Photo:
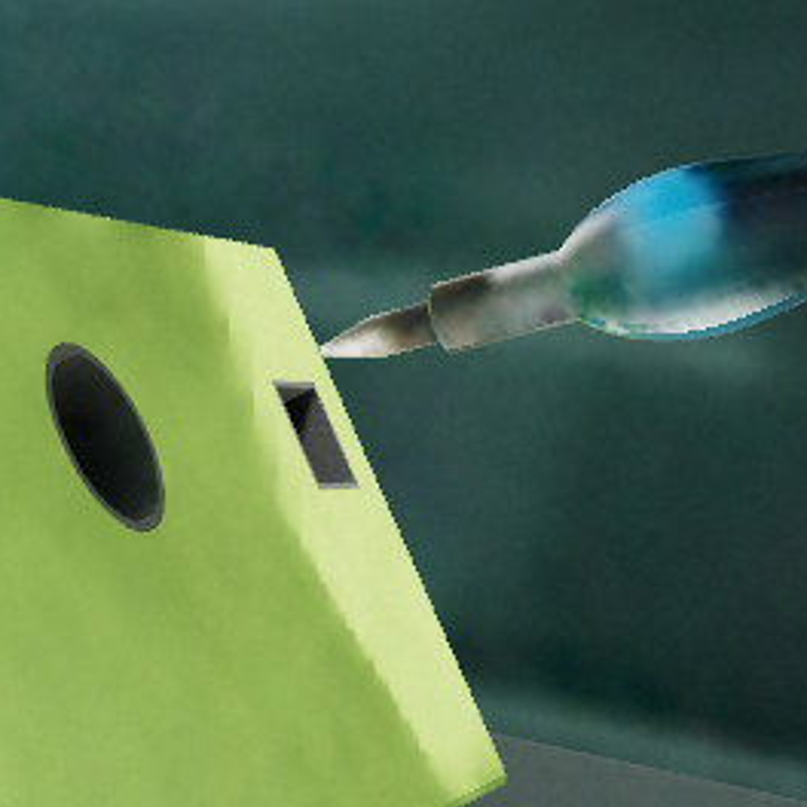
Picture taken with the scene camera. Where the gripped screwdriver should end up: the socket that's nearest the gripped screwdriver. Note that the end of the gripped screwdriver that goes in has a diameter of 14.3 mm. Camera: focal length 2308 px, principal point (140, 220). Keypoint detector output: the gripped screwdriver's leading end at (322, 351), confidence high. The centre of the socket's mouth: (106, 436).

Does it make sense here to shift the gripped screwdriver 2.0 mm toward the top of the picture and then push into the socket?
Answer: No. Swing the gripped screwdriver's rear end 12° toward the top of the picture, pivoting on its leading end. Then make that move, and slide it straight in.
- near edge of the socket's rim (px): (71, 453)
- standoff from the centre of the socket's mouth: 22.3 mm
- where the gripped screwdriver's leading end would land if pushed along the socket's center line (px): (117, 455)
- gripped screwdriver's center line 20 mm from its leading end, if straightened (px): (519, 250)
